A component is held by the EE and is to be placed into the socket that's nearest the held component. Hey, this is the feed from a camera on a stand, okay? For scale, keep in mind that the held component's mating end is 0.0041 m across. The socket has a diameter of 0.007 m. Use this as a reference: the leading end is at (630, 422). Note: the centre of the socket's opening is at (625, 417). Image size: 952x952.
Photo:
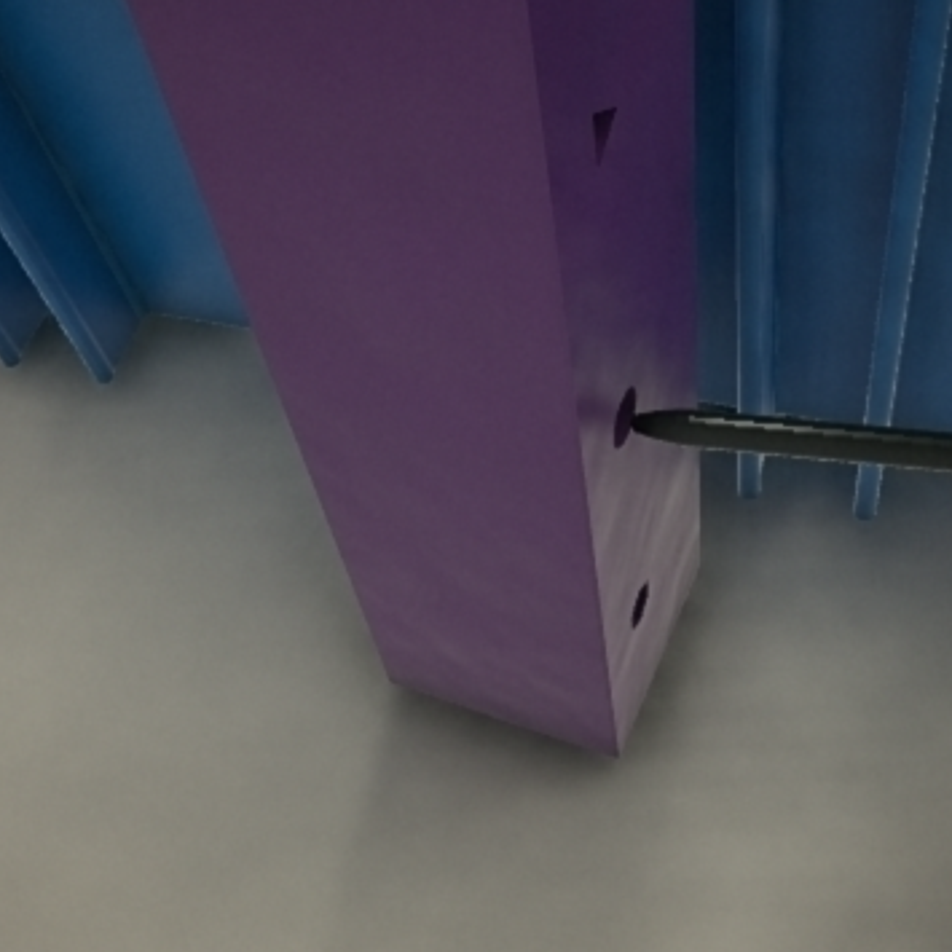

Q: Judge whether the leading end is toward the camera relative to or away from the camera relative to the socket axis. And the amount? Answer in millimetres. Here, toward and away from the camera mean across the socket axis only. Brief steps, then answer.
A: Leading end at (630, 422), socket at (625, 417)
Gap along the axis ≈ 0.7 mm
Pushed straight in, it lands at (624, 421)
Its miss has a component of 0.2 px away from the camera
Scale that way ≈ 2.49 px/mm
Offset = 0.2 / 2.49 = 0.1 mm
=> away, 0.1 mm
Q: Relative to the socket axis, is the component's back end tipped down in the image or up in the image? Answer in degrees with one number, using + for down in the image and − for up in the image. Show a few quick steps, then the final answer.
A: Leading end at (630, 422)
20 mm back along its center line: (818, 439)
If it were straight, that would be at (811, 468)
The difference has a component of 29.8 px up in the image
At about 9.61 px/mm, that's 29.8 / 9.61 = 3.1 mm
Its back end leans asin(3.1 / 20) = 9° that way, so its leading end points down in the image
=> -9
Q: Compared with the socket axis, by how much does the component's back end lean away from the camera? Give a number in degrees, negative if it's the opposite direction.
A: +8
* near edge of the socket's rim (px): (616, 415)
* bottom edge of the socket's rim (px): (617, 449)
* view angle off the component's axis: 83°
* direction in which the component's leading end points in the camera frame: [-0.98, -0.10, 0.18]
